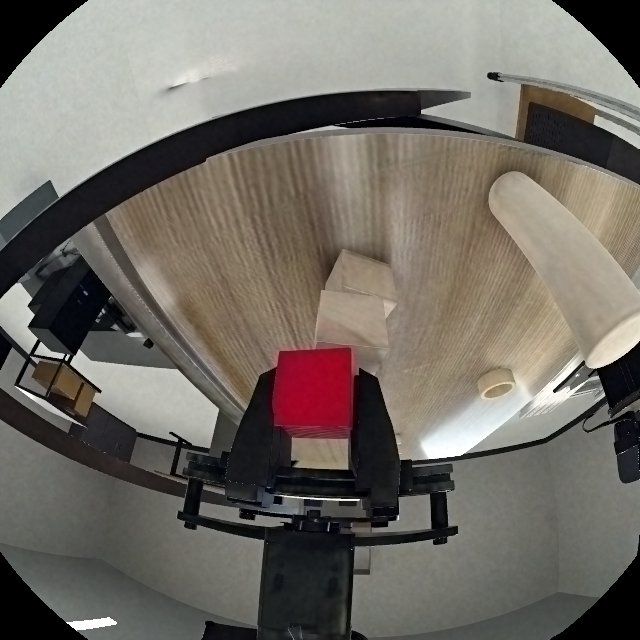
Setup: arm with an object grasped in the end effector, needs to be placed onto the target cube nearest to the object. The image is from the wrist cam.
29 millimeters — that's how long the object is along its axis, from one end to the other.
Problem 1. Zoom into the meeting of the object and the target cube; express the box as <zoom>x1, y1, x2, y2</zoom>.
<zoom>180, 220, 430, 470</zoom>
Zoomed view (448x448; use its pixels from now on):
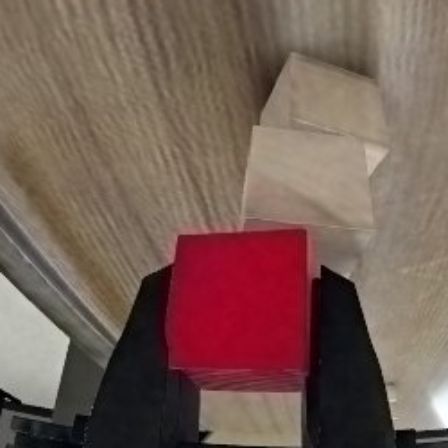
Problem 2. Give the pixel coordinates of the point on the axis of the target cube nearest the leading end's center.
(299, 269)
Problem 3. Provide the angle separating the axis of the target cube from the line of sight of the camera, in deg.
58.9°
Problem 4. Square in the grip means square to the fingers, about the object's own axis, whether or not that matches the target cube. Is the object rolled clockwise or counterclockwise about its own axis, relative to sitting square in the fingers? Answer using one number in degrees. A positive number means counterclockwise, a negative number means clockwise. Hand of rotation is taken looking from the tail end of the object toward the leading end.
+9.8
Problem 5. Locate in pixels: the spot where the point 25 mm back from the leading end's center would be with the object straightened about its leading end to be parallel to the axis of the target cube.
(246, 359)
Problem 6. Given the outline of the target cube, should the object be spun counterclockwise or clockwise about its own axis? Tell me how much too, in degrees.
clockwise, 17.9°
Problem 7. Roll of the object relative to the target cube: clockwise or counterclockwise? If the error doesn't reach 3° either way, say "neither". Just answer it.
counterclockwise
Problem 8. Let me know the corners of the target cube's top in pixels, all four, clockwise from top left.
(243, 217), (376, 231), (343, 291), (233, 280)
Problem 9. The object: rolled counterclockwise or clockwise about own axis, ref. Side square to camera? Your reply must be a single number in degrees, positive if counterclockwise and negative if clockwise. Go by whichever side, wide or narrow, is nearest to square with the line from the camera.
+13.4
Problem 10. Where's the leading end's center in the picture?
(253, 259)
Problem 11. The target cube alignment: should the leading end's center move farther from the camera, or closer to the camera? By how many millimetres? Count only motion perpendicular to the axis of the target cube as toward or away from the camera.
farther, 3.9 mm
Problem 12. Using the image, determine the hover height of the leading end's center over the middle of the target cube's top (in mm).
2.9 mm
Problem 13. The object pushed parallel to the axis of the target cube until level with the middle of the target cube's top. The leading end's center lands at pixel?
(254, 248)
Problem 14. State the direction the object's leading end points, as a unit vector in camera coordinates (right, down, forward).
[0.05, -0.84, 0.55]
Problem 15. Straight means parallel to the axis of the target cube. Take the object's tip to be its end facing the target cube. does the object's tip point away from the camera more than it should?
no
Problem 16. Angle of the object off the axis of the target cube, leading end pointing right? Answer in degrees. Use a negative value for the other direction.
-0.7
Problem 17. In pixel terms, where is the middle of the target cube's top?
(299, 259)
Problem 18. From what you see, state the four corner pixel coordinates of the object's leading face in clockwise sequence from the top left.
(175, 234), (306, 227), (319, 278), (213, 282)
